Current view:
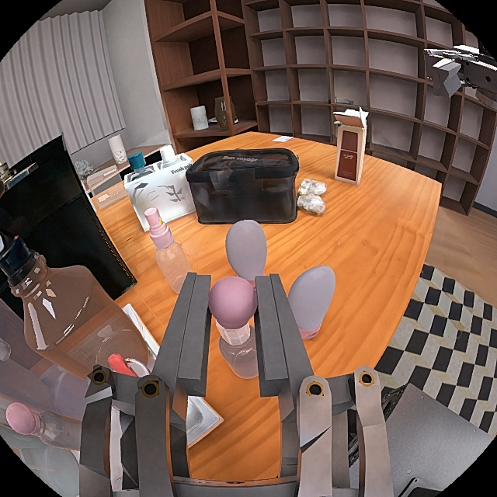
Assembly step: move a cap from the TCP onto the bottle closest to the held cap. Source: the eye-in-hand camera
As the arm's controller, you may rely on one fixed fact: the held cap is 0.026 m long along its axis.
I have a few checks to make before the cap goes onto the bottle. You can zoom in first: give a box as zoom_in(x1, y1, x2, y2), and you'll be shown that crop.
zoom_in(180, 240, 280, 340)
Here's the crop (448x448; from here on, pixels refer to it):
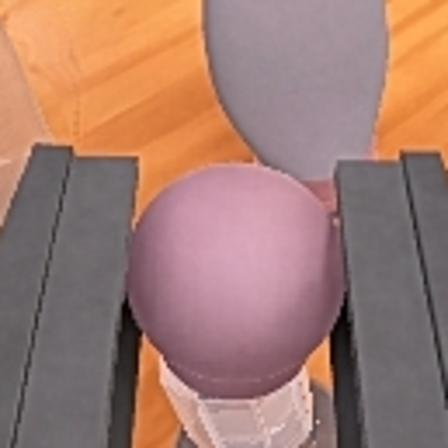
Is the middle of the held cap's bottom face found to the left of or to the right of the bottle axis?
Right
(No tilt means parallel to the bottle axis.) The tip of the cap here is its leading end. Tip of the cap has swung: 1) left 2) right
1
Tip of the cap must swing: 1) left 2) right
2
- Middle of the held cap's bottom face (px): [234, 335]
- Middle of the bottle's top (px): [225, 346]
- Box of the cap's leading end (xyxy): [157, 274, 312, 401]
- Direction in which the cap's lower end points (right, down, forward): [-0.06, 0.78, 0.62]
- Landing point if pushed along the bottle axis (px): [238, 345]
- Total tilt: 11 deg
